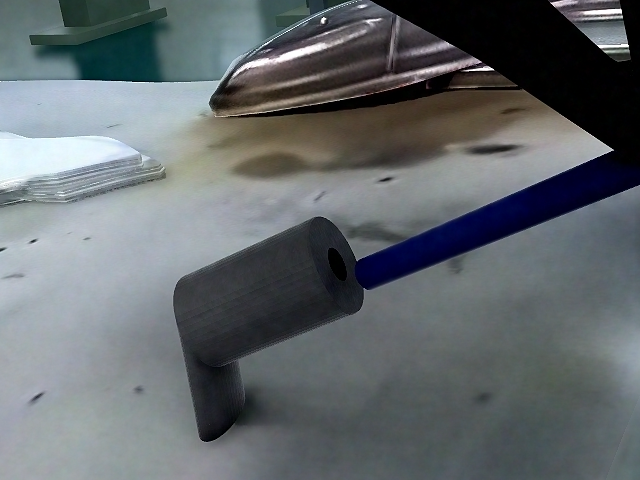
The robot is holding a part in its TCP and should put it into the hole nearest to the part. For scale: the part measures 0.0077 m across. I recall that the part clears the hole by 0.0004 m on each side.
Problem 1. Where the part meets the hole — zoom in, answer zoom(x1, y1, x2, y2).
zoom(300, 170, 480, 350)
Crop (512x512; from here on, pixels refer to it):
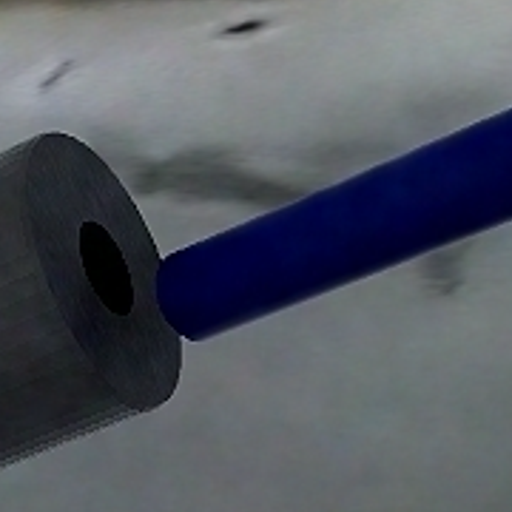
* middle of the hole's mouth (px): (106, 267)
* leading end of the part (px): (172, 303)
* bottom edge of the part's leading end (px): (188, 342)
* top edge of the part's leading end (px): (156, 265)
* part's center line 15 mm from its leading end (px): (308, 248)
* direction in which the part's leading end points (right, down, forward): [-0.67, 0.32, 0.67]
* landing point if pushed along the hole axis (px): (120, 325)
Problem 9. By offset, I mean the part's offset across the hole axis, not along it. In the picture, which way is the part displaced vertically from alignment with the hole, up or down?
Down
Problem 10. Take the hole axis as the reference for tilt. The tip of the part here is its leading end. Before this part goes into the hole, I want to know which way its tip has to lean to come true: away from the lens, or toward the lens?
Toward the lens
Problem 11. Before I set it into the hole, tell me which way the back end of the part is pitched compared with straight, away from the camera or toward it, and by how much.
Toward the camera by 19°
